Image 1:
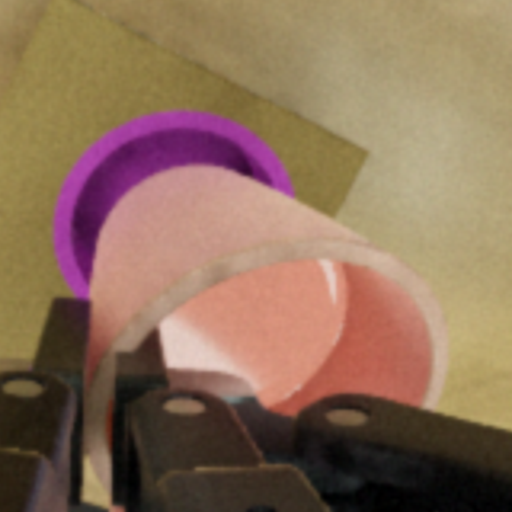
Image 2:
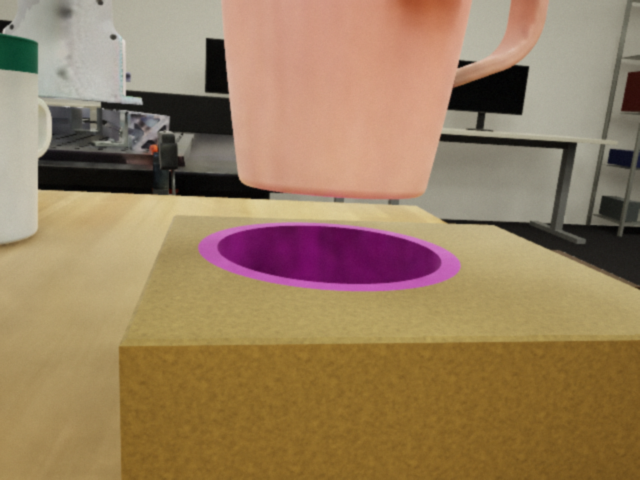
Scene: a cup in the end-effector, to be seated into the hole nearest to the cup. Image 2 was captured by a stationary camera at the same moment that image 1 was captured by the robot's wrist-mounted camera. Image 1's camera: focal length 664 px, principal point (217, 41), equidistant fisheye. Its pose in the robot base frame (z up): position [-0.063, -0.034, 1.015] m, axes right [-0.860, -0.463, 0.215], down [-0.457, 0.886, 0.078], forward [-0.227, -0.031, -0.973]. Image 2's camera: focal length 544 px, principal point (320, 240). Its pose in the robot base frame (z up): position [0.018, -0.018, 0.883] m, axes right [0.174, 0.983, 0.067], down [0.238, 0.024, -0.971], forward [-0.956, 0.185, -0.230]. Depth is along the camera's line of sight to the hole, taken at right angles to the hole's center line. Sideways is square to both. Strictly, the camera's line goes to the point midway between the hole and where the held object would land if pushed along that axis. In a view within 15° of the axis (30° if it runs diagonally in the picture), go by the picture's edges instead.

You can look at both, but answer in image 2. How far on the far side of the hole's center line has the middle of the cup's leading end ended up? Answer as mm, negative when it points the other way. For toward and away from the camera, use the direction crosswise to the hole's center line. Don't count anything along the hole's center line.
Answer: 0.1
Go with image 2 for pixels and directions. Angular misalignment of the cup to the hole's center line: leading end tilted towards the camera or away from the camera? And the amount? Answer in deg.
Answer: 3 deg towards
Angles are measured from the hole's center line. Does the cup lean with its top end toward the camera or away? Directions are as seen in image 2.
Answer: away
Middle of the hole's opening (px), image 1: (178, 232)
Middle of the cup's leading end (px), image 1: (190, 252)
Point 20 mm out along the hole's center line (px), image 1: (191, 260)
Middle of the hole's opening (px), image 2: (329, 249)
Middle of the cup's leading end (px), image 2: (331, 189)
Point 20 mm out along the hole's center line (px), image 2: (334, 173)
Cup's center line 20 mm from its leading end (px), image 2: (337, 109)
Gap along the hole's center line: 15.8 mm
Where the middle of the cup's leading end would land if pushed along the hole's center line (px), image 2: (327, 249)
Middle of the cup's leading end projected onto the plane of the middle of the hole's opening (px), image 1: (180, 230)
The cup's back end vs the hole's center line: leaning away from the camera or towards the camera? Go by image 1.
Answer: Away
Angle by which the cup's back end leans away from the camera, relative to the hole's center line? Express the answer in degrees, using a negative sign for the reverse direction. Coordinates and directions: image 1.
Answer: 3
